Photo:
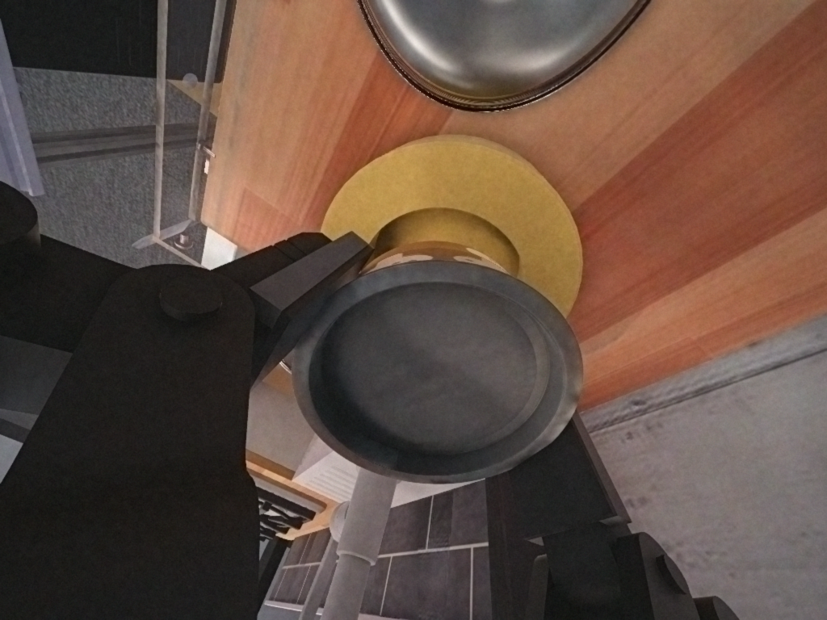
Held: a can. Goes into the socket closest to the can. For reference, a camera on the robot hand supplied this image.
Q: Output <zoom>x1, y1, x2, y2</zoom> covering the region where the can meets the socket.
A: <zoom>240, 130, 590, 480</zoom>
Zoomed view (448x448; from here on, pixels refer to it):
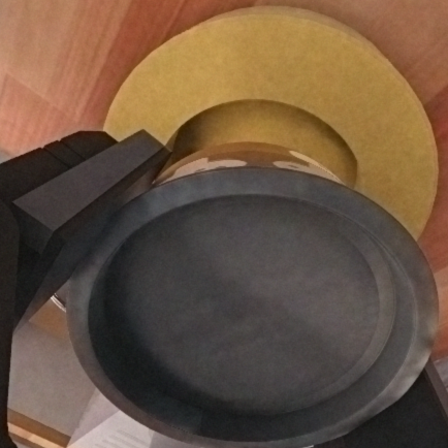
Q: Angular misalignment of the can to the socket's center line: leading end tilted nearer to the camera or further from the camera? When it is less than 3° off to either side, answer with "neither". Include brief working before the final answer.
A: If it were straight, the can would be seen about 42° from end-on
It's seen about 31° from end-on
Its back end leans 42 - 31 = 11° nearer to the camera, so its leading end points further from the camera
So: further
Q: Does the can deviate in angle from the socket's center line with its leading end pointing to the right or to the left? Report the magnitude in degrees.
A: 7° left
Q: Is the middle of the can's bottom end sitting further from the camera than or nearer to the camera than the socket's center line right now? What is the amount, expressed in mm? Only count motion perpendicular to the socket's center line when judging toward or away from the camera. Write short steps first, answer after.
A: Leading end at [245, 258], socket at [253, 205]
Gap along the axis ≈ 24.6 mm
Pushed straight in, it lands at [255, 207]
Its miss has a component of 2.1 px further from the camera
Scale that way ≈ 2.63 px/mm
Offset = 2.1 / 2.63 = 0.8 mm
So: 0.8 mm further
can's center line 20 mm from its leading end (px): [246, 307]
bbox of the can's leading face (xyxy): [130, 141, 363, 344]
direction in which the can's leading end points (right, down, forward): [0.05, -0.45, 0.89]
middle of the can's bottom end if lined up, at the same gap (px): [242, 255]
